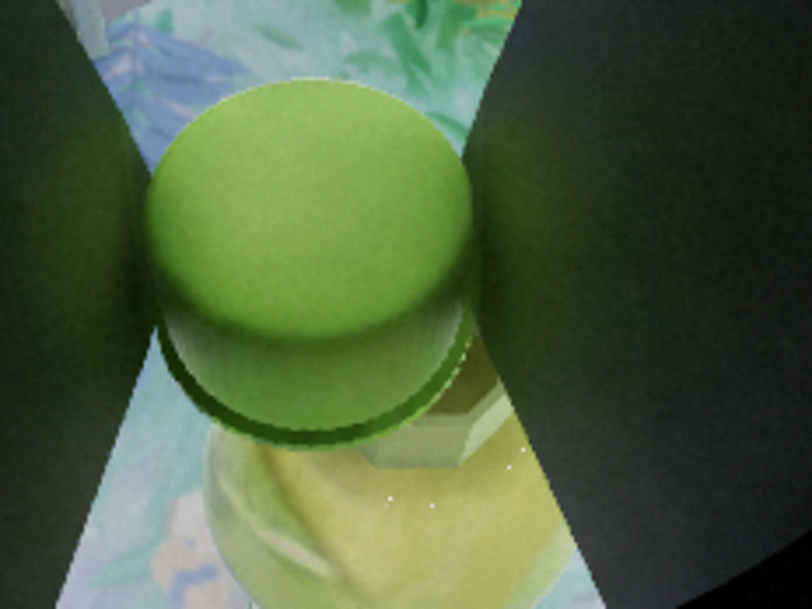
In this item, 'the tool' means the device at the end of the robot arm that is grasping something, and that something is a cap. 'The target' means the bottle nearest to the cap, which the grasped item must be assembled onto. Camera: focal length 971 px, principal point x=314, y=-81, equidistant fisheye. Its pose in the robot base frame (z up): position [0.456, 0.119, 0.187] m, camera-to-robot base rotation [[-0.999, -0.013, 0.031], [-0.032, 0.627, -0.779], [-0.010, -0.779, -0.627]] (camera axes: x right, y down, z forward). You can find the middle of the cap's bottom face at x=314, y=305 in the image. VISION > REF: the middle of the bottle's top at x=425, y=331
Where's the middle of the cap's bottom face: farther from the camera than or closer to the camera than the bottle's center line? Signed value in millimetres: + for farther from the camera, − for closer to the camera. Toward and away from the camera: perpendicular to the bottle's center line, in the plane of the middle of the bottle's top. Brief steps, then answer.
Lower end at x=314, y=305, bottle at x=425, y=331
Gap along the axis ≈ 16.3 mm
Pushed straight on, it lands at x=315, y=370
Its miss has a component of 46.4 px closer to the camera
Scale that way ≈ 7.41 px/mm
Offset = 46.4 / 7.41 = 6.3 mm
Final answer: -6.3
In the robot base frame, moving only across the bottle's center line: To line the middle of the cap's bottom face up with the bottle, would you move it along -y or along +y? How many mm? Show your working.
Move right ≈ 12.4 mm, along [-1.00, 0.08, 0.00]
Move farther from the camera ≈ 6.3 mm, along [-0.08, -1.00, 0.00]
y: 12.4 × 0.08 + 6.3 × -1.0 = -5.3 mm
Final answer: 5.3 mm -y
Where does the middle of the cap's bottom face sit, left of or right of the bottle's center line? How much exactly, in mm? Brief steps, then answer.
Lower end at x=314, y=305, bottle at x=425, y=331
Gap along the axis ≈ 16.3 mm
Pushed straight on, it lands at x=315, y=370
Its miss has a component of 105.5 px left
Scale that way ≈ 8.49 px/mm
Offset = 105.5 / 8.49 = 12.4 mm
Final answer: 12.4 mm left
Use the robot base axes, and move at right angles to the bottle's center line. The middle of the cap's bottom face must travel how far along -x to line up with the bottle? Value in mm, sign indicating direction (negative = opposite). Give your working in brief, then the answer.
Move right ≈ 12.4 mm, along [-1.00, 0.08, 0.00]
Move farther from the camera ≈ 6.3 mm, along [-0.08, -1.00, 0.00]
x: 12.4 × -1.0 + 6.3 × -0.08 = -12.9 mm
Final answer: 12.9
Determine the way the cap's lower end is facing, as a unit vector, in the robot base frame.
[-0.02, 0.02, -1.00]
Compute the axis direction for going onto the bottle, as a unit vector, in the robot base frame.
[0.00, 0.00, -1.00]
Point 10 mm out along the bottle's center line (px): x=432, y=291
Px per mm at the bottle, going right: 8.3
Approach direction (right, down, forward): [0.01, 0.78, 0.63]
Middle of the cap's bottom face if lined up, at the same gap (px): x=437, y=263
